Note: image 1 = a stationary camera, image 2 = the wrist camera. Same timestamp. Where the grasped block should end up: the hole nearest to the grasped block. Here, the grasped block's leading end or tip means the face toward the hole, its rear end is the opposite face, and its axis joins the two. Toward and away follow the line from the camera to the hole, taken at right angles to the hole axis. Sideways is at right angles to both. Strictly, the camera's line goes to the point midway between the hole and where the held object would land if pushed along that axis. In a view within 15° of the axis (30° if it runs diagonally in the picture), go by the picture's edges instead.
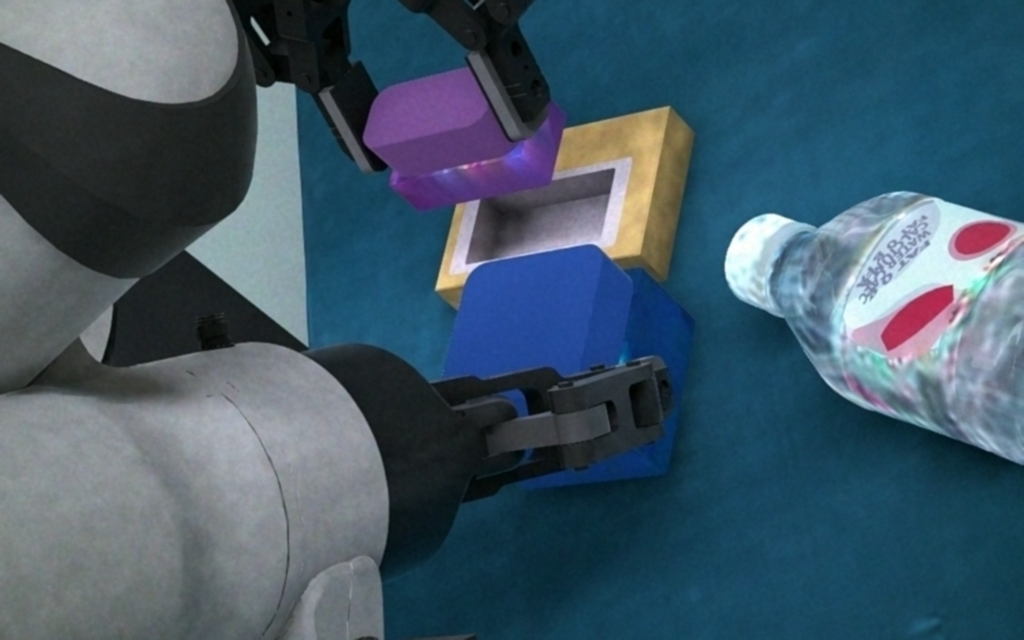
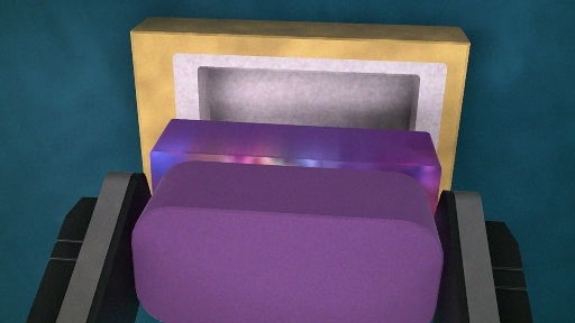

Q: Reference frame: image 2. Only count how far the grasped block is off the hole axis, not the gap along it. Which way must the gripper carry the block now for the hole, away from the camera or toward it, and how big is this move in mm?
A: Toward the camera, 2.8 mm.
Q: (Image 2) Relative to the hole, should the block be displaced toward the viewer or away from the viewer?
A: Toward the viewer
